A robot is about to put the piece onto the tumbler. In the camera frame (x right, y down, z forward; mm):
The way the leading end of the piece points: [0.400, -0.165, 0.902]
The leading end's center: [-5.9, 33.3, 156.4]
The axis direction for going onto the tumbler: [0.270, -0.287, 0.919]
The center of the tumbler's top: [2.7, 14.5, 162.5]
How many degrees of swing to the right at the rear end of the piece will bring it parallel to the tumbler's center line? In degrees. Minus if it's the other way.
8
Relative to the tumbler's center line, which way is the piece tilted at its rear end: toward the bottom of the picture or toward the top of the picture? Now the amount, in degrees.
Up, 6°
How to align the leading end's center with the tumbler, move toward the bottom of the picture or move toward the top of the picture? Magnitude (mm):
Up, 16.1 mm
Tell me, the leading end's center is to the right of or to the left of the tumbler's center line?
Left
